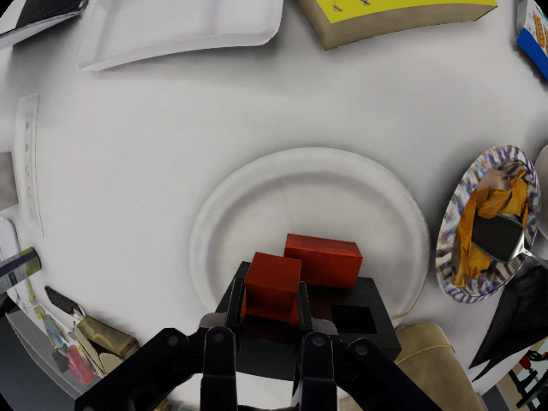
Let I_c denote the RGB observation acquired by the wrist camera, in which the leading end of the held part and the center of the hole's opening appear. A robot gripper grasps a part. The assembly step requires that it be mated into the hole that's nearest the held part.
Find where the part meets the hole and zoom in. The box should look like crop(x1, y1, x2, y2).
crop(210, 240, 330, 360)
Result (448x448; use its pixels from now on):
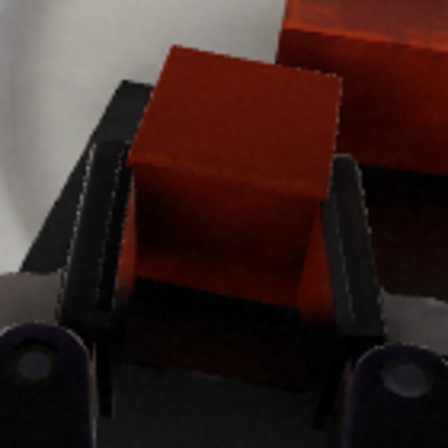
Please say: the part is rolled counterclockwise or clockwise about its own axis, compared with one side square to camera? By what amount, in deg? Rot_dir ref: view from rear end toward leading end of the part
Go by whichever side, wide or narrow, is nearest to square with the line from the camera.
Clockwise, 4°
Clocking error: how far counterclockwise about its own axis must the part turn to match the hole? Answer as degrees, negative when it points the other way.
+1
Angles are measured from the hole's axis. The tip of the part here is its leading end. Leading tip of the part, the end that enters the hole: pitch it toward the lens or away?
Toward the lens
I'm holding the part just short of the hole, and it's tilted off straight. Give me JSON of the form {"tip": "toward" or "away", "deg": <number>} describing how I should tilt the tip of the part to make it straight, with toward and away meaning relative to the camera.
{"tip": "toward", "deg": 11}
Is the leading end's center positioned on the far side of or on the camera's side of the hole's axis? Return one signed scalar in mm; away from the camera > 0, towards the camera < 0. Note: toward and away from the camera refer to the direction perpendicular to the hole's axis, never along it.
-1.5
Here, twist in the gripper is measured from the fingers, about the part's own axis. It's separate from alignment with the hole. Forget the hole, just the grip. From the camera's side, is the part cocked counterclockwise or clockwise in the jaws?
clockwise
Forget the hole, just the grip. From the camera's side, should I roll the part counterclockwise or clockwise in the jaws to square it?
counterclockwise
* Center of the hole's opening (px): (211, 257)
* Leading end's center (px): (225, 231)
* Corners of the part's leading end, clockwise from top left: (162, 159), (316, 189), (297, 310), (122, 274)
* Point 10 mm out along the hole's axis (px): (216, 215)
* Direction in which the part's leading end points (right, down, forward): [-0.11, 0.89, 0.45]
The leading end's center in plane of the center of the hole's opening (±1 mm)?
No
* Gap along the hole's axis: 7.8 mm
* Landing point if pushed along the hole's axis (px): (220, 263)
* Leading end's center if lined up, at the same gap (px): (215, 224)
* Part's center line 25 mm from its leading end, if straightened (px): (240, 111)
